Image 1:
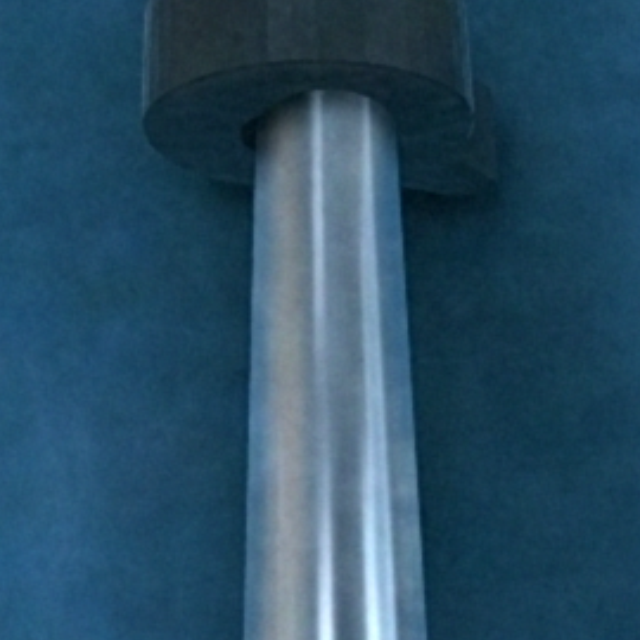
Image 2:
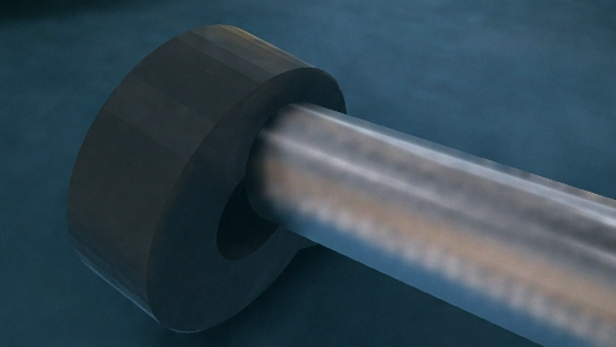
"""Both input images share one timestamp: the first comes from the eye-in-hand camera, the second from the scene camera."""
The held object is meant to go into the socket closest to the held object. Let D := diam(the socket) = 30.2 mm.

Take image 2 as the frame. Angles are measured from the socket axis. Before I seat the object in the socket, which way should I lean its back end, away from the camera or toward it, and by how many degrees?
Away from the camera, by 11 degrees.
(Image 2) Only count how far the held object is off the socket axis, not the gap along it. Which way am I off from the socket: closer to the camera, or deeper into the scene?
Closer to the camera.
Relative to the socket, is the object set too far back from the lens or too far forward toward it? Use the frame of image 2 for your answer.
Too far forward toward the lens, 10.9 mm.
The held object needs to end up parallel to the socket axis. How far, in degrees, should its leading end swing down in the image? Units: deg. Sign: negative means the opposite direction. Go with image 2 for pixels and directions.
-7
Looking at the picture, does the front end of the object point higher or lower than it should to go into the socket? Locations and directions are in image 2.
lower
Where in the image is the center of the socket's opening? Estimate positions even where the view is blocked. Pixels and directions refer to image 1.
(308, 134)
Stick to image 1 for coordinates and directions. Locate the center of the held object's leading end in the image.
(325, 130)
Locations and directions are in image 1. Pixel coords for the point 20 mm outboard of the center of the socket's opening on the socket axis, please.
(311, 222)
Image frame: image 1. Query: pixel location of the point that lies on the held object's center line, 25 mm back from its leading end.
(327, 239)
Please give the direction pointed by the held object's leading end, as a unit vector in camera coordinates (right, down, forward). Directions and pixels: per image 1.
[-0.02, -0.84, 0.54]
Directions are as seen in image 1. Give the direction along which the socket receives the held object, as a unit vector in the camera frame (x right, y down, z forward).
[-0.03, -0.94, 0.34]
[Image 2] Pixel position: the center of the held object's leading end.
(288, 161)
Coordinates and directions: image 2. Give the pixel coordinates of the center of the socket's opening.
(260, 206)
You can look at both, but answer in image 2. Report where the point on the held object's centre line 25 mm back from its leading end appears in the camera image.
(378, 196)
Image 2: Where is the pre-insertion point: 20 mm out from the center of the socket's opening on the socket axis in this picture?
(325, 247)
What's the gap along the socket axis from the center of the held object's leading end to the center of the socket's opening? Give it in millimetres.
5.7 mm
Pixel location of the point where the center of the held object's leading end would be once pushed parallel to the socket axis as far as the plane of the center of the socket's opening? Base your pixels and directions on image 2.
(268, 150)
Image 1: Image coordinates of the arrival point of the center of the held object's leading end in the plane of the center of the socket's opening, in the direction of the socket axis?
(325, 104)
